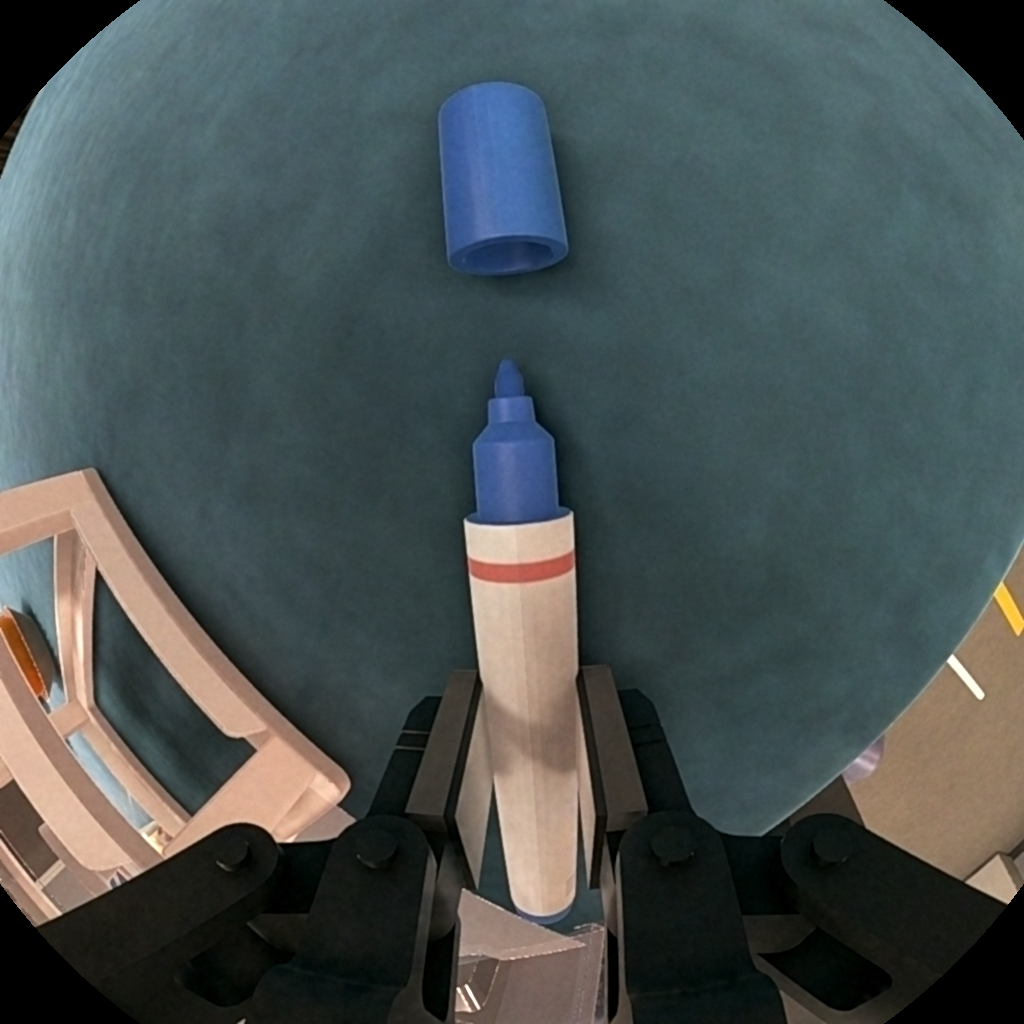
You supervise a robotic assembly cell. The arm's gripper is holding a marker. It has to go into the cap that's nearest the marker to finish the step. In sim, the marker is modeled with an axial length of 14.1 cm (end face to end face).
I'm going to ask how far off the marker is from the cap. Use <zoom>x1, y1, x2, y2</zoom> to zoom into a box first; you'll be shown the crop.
<zoom>330, 170, 750, 590</zoom>
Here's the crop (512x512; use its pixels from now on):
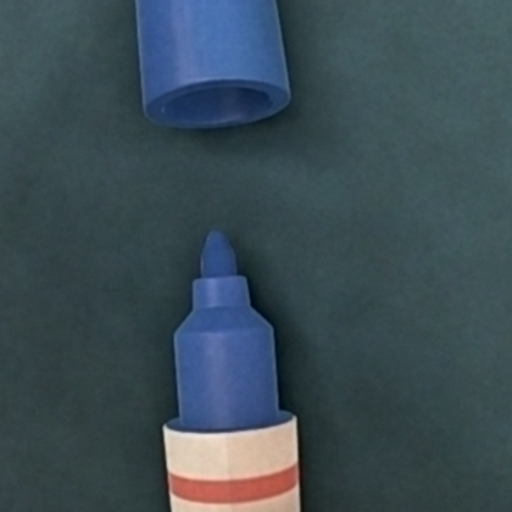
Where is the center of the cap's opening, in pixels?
[217, 107]
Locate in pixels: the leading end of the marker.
[216, 231]
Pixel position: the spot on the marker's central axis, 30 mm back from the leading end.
[231, 451]
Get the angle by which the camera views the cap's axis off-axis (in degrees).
70°
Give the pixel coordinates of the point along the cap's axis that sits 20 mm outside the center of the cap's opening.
[232, 254]
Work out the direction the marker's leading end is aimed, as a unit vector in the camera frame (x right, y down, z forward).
[-0.07, -0.98, -0.16]
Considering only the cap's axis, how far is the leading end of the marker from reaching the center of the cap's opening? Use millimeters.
16 mm
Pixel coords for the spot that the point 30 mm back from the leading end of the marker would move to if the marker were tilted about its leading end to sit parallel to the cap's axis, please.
[237, 446]
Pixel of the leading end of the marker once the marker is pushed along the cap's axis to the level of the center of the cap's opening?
[204, 117]
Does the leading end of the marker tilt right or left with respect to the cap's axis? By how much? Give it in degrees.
Right, 1°
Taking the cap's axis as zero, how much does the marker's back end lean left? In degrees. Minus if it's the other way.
1
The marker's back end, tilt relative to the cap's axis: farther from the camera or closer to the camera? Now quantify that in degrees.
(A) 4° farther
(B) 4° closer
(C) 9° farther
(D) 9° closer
B
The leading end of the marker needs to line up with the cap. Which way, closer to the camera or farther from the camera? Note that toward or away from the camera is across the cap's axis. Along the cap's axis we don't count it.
Closer
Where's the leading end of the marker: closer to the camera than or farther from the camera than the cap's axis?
Farther
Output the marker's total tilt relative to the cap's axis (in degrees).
5°
